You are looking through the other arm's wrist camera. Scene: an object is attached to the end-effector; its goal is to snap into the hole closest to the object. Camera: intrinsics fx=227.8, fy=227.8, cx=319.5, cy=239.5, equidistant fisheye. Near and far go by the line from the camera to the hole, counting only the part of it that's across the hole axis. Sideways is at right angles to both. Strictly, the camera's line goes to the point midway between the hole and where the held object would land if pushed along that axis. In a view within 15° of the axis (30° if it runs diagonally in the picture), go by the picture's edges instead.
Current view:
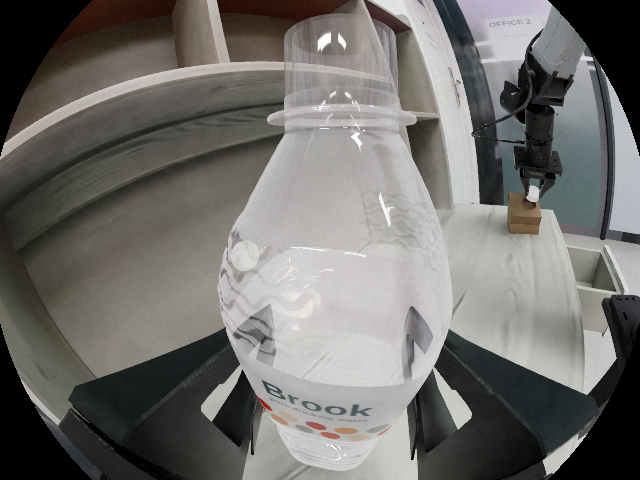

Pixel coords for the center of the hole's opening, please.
(528, 203)
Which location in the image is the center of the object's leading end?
(532, 196)
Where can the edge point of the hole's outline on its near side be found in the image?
(527, 209)
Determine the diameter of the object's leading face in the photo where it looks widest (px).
13
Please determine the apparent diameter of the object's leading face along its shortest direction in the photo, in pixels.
10
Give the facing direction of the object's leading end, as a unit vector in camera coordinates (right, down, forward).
[0.49, 0.58, 0.65]
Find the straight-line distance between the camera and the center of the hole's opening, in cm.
57.7 cm
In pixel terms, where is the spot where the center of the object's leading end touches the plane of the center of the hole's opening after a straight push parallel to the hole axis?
(531, 200)
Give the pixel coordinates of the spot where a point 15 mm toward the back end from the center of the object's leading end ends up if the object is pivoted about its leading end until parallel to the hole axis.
(532, 191)
